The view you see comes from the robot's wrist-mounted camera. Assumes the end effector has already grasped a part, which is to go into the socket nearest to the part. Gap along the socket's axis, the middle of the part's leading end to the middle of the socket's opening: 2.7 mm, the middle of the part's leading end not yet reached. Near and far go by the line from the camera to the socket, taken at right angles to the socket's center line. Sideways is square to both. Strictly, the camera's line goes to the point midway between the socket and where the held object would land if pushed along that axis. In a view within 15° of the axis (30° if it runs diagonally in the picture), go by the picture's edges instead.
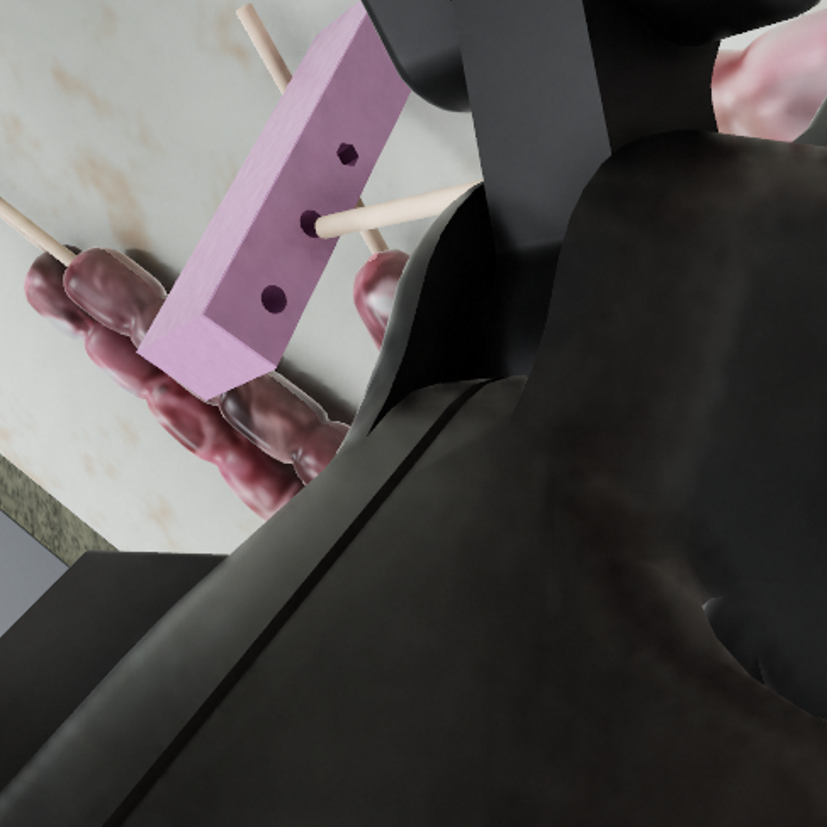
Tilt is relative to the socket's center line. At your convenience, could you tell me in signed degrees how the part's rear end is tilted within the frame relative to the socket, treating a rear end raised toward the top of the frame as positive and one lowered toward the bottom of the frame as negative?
-10°
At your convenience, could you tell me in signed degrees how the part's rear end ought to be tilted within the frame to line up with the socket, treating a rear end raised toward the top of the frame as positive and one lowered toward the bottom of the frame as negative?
+10°
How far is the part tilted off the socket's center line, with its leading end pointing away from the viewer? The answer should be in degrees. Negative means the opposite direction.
-2
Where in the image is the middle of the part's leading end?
[322, 228]
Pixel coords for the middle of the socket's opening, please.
[312, 223]
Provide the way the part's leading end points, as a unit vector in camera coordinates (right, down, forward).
[-0.65, 0.23, 0.73]
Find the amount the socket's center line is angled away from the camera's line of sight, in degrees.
36°
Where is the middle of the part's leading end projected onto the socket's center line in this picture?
[319, 219]
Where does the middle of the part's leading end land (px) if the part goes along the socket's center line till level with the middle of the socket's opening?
[314, 232]
